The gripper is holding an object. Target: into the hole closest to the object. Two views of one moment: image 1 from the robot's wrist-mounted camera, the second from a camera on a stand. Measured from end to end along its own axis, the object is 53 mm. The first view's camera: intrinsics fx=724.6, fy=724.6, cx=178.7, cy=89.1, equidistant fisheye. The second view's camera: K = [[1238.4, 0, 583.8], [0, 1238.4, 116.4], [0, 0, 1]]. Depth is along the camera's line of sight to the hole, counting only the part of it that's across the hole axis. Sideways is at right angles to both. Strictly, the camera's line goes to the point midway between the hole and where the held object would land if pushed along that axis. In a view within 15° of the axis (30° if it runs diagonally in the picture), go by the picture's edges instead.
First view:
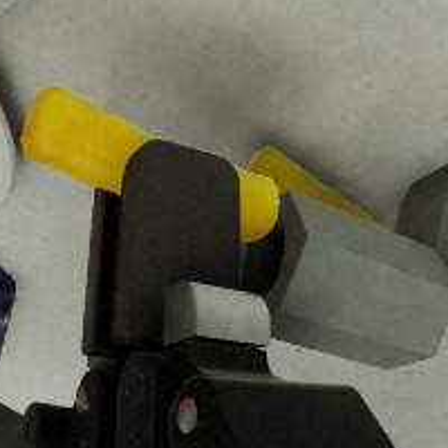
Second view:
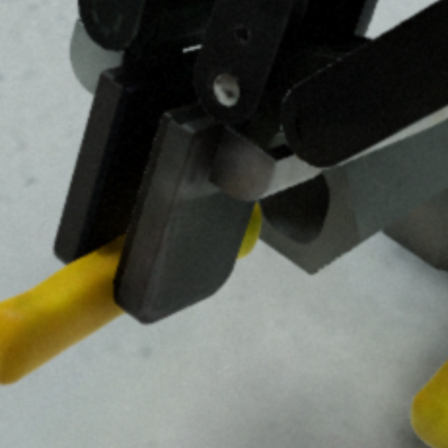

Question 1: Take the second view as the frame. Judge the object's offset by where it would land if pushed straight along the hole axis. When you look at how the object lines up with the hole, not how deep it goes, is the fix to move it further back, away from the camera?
No
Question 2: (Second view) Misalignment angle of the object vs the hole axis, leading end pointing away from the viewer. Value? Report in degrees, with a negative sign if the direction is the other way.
0
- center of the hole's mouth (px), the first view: (262,258)
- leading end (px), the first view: (268,213)
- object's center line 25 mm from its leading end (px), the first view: (164,171)
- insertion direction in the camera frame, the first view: [0.86, 0.39, 0.32]
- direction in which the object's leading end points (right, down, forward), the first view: [0.85, 0.39, 0.34]
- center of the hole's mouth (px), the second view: (293,195)
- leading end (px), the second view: (245,215)
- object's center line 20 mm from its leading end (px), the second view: (161,260)
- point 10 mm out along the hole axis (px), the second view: (254,217)
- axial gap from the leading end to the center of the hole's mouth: 3.8 mm
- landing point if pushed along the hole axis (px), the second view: (259,207)
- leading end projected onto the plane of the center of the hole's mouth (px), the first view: (282,219)
